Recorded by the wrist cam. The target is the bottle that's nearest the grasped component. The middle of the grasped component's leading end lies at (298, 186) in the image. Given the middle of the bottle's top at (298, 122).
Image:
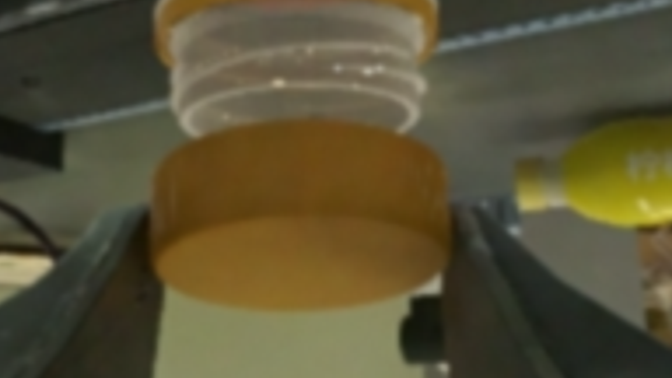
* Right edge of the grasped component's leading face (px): (446, 181)
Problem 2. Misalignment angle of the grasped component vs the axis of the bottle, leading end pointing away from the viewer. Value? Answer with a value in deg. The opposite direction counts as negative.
11
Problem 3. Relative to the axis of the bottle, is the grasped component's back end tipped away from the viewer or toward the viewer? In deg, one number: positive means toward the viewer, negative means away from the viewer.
11
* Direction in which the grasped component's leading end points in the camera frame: [-0.02, -0.90, 0.43]
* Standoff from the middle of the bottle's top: 0.96 cm
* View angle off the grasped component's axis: 66°
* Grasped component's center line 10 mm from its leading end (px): (300, 256)
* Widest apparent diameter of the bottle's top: 241 px
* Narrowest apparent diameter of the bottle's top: 66 px
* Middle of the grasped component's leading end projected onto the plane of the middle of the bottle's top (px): (296, 117)
